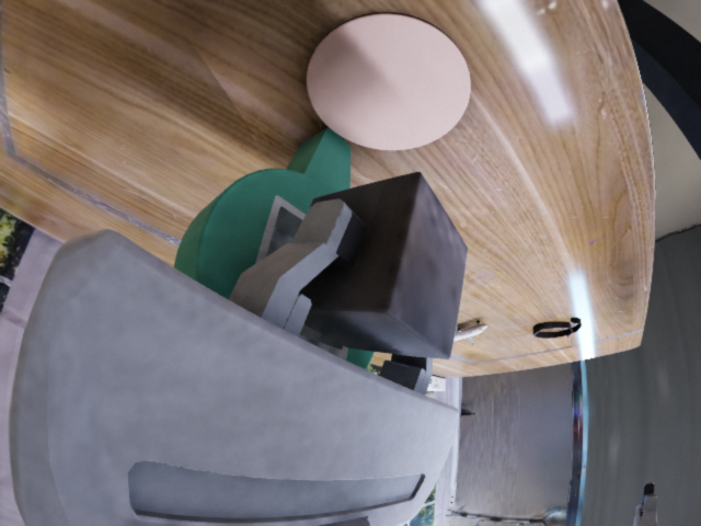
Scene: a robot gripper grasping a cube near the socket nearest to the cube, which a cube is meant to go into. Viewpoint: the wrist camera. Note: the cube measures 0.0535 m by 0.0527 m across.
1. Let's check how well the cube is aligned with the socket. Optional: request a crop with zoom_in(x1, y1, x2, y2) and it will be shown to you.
zoom_in(170, 140, 500, 470)
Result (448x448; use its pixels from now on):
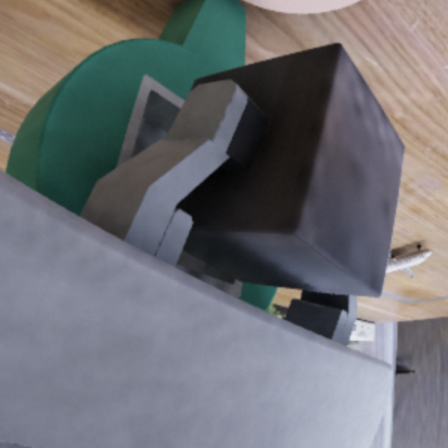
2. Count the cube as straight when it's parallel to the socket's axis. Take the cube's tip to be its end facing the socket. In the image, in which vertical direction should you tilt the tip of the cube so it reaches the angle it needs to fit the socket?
Down
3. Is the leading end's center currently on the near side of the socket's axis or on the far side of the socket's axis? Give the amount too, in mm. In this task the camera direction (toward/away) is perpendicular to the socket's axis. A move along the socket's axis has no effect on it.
Near side, 0.5 mm
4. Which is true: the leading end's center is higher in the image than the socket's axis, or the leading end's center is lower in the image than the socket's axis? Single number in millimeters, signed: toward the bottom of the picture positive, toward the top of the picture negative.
0.8
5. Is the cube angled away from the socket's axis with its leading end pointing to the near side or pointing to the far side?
Far side
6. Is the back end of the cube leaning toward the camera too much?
Yes
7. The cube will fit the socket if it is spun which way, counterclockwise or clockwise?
counterclockwise
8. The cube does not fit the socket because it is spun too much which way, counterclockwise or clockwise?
clockwise
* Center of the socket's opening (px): [192, 189]
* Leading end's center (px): [217, 184]
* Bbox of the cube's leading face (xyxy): [133, 77, 277, 282]
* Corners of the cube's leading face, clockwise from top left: [193, 77], [277, 157], [240, 282], [133, 224]
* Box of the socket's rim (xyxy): [110, 88, 250, 285]
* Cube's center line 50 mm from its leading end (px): [349, 178]
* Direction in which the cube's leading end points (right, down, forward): [-0.77, 0.06, 0.64]
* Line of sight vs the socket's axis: 44.1°
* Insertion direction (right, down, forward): [-0.75, 0.23, 0.62]
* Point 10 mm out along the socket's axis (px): [211, 184]
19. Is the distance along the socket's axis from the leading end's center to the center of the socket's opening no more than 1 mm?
No
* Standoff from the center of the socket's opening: 13.2 mm
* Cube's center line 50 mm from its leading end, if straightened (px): [345, 147]
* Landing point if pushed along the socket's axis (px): [192, 192]
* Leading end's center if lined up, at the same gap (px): [218, 182]
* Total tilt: 10.1°
